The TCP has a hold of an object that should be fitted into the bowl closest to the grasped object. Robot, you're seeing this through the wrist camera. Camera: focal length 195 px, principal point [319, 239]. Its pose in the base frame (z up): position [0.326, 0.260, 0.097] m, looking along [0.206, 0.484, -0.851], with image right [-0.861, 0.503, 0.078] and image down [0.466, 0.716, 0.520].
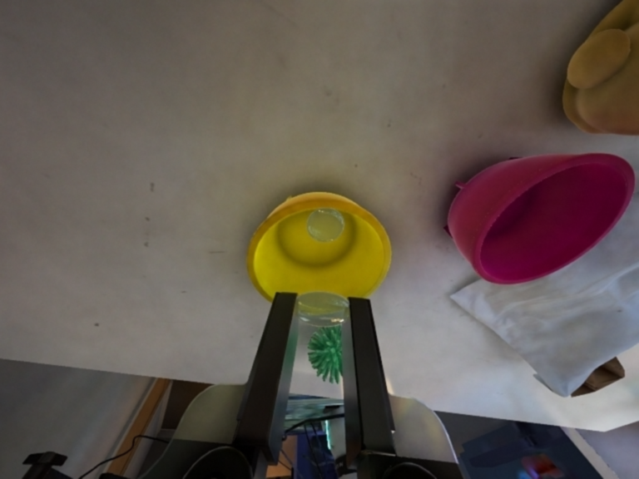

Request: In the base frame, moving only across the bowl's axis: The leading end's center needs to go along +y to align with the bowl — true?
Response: no
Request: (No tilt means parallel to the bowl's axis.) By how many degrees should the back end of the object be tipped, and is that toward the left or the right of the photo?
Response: 10°, toward the right.
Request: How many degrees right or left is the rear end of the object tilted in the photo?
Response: 10° left.
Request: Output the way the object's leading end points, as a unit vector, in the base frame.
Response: [-0.29, -0.22, -0.93]
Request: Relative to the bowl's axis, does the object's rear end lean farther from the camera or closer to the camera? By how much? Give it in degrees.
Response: 19° farther
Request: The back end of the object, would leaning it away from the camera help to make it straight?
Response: No
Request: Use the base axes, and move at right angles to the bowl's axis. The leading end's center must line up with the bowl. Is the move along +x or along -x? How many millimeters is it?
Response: 1.6 mm -x
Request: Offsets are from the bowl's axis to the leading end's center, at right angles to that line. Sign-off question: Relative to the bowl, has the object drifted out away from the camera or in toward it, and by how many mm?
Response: Out away from the camera, 2.1 mm
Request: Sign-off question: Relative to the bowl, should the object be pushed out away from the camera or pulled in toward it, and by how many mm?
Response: In toward the camera, 2.1 mm
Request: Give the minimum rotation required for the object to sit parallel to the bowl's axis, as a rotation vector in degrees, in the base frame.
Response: [13, -17, 0]
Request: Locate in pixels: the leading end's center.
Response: [322, 300]
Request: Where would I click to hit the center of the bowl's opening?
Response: [320, 268]
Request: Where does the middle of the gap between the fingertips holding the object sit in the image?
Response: [321, 311]
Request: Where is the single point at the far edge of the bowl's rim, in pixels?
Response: [325, 310]
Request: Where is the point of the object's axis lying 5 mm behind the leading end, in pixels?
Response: [321, 315]
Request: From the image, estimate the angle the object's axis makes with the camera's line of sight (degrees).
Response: 68
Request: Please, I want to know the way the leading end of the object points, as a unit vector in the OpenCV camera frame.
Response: [0.07, -0.77, 0.63]
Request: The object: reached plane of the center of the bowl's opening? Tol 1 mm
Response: no
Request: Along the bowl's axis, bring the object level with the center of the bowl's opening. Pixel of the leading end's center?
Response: [319, 272]
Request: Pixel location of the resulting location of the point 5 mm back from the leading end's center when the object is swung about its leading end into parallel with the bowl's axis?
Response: [323, 312]
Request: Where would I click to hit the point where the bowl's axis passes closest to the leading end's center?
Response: [324, 296]
